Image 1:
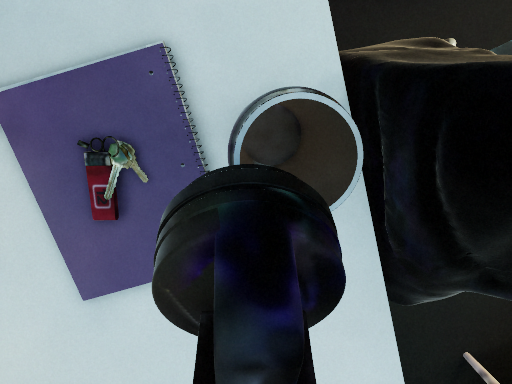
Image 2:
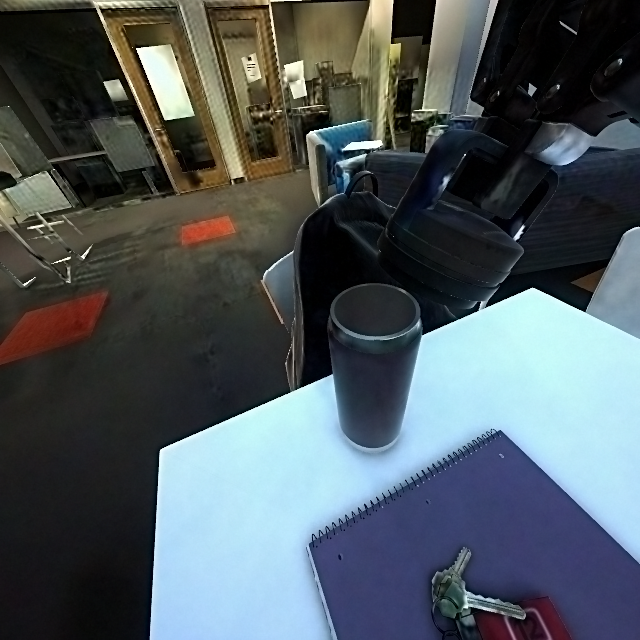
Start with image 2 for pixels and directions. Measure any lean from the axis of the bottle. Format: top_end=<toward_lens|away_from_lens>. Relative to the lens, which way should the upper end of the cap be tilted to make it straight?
top_end=toward_lens

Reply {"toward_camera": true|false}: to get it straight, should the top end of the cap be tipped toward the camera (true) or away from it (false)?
{"toward_camera": true}

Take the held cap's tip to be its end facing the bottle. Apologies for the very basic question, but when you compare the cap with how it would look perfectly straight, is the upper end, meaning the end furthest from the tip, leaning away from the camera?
Yes

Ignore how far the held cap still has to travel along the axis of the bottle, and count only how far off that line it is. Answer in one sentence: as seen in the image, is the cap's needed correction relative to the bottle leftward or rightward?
Its needed correction is leftward.

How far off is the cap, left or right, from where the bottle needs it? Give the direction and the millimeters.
34 mm right

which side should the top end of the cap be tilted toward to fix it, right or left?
left

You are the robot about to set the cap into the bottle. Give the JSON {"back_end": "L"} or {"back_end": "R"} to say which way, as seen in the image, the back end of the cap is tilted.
{"back_end": "R"}

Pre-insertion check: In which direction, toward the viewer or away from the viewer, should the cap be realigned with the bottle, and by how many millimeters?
Away from the viewer, 19 mm

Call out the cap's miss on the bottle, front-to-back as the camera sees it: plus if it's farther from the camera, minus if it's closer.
-19 mm

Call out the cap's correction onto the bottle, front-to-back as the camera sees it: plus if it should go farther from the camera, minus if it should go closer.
+19 mm
